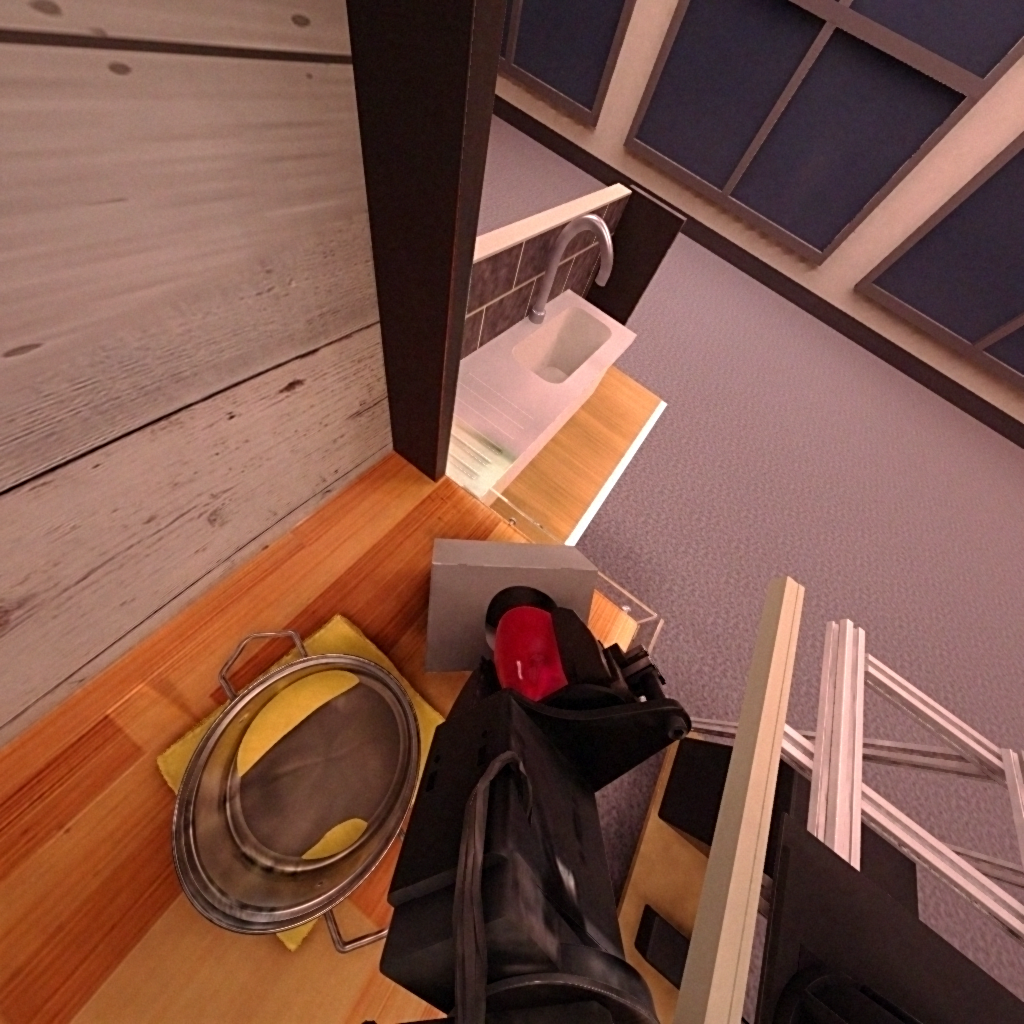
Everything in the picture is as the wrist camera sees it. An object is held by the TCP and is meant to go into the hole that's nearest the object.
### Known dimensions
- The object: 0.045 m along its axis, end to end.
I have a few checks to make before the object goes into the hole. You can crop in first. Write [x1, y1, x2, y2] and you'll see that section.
[470, 570, 670, 770]
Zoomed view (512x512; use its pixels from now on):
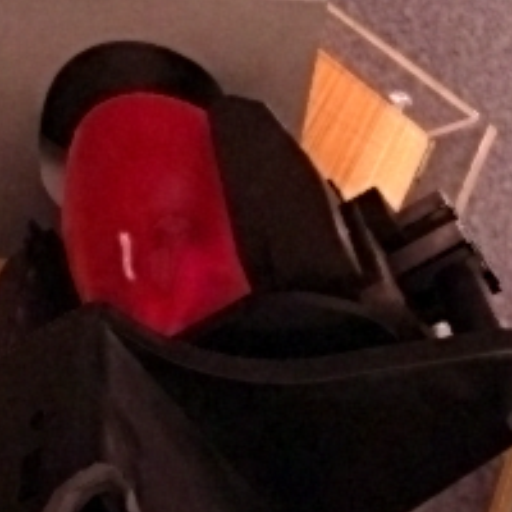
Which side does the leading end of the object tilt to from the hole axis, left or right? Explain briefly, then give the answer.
Leading end at (156, 182)
30 mm back along its center line: (161, 294)
If it were straight, that would be at (199, 289)
The difference has a component of 37.1 px left
At about 5.83 px/mm, that's 37.1 / 5.83 = 6.4 mm
Its rear end leans asin(6.4 / 30) = 12° that way, so its leading end points right
Final answer: right
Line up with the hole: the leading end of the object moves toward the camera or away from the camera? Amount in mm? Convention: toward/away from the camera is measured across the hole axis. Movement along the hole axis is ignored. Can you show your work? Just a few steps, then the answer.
Leading end at (156, 182), hole at (131, 132)
Gap along the axis ≈ 10.8 mm
Pushed straight in, it lands at (144, 152)
Its miss has a component of 23.7 px away from the camera
Scale that way ≈ 3.94 px/mm
Offset = 23.7 / 3.94 = 6.0 mm
Final answer: toward, 6.0 mm
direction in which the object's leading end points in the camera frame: [0.03, -0.26, 0.96]
